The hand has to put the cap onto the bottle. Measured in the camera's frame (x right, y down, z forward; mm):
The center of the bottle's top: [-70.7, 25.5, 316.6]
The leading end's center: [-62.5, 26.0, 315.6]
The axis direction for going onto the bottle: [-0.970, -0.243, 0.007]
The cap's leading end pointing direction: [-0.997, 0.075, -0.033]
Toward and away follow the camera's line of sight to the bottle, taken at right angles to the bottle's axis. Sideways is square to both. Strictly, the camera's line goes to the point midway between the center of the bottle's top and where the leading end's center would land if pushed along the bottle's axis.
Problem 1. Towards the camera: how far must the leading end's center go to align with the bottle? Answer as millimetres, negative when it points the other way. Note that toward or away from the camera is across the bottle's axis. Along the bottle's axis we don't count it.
-1
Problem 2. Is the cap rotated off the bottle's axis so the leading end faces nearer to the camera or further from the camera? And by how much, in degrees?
0.0°
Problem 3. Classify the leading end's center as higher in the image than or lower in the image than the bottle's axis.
Higher
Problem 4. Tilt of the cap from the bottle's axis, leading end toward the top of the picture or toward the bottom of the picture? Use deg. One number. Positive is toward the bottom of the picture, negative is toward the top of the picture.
18.5
